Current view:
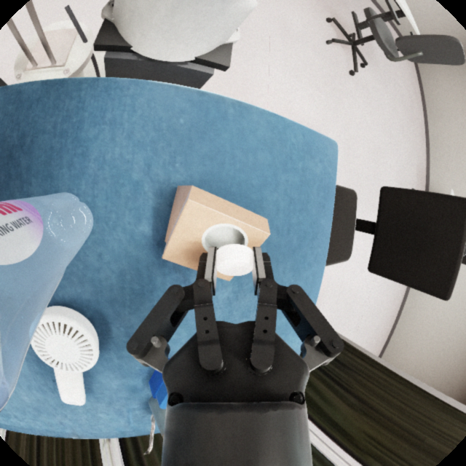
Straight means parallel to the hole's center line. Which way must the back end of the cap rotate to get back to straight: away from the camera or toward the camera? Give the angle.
Toward the camera, 15°
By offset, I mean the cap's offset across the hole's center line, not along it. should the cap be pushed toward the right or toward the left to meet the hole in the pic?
toward the left
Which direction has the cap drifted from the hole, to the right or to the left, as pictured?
It has drifted to the right.
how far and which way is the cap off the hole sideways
9 mm right
